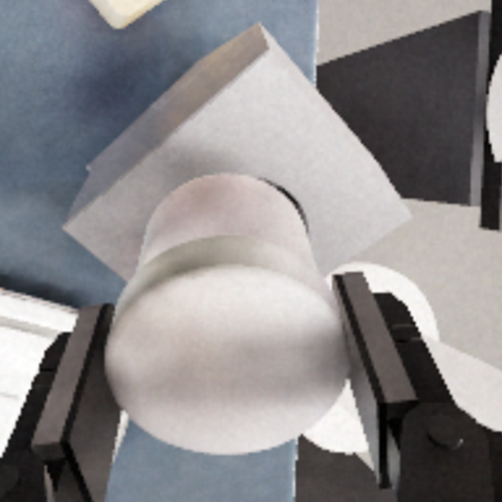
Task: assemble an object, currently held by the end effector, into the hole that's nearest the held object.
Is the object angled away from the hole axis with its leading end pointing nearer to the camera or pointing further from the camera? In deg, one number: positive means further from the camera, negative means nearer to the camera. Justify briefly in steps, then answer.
If it were straight, the object would be seen about 34° from end-on
It's seen about 33° from end-on
Its tail end leans 34 - 33 = 1° nearer to the camera, so its leading end points further from the camera
Answer: 1
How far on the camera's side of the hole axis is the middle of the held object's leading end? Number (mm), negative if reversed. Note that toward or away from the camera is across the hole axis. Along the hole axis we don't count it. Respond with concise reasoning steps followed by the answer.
Leading end at (225, 241), hole at (238, 238)
Gap along the axis ≈ 34.0 mm
Pushed straight in, it lands at (225, 188)
Its miss has a component of 49.8 px nearer to the camera
Scale that way ≈ 2.36 px/mm
Offset = 49.8 / 2.36 = 21.1 mm
Answer: 21.1
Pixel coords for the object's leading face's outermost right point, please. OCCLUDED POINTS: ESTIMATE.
(303, 239)
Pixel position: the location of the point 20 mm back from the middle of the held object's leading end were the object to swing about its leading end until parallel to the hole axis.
(226, 284)
